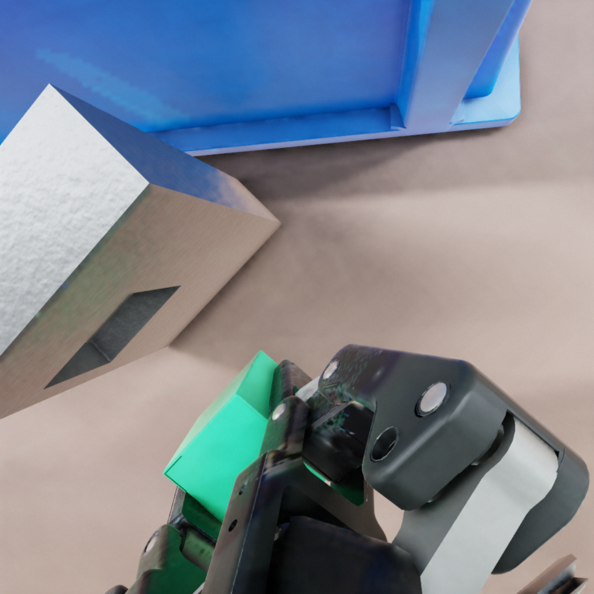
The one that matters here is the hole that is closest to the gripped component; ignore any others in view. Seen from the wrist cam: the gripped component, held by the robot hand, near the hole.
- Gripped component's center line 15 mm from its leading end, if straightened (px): (248, 441)
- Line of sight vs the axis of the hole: 76.6 degrees
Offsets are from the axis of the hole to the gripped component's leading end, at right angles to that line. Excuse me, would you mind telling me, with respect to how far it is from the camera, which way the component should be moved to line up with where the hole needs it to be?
Nearer the camera
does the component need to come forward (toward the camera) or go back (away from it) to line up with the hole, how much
forward, 3.0 mm
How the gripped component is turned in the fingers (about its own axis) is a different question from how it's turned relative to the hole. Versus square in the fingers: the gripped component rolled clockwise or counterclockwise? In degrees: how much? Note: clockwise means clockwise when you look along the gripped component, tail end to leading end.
Counterclockwise, 6.4 degrees
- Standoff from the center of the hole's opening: 37.1 mm
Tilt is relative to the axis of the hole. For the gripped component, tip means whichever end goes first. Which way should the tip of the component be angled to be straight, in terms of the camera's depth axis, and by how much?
Away from the camera, 6.0°
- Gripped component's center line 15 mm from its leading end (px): (251, 437)
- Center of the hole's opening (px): (118, 332)
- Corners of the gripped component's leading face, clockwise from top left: (260, 348), (235, 393), (161, 473), (198, 417)
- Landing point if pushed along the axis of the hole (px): (132, 323)
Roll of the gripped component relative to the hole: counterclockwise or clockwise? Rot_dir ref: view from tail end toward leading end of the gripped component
Counterclockwise
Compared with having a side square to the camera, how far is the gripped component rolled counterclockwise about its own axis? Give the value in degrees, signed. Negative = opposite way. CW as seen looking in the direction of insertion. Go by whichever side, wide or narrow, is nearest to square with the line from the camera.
30.3
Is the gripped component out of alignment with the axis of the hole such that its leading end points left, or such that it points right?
Left
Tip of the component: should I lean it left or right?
Right.
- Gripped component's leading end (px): (214, 406)
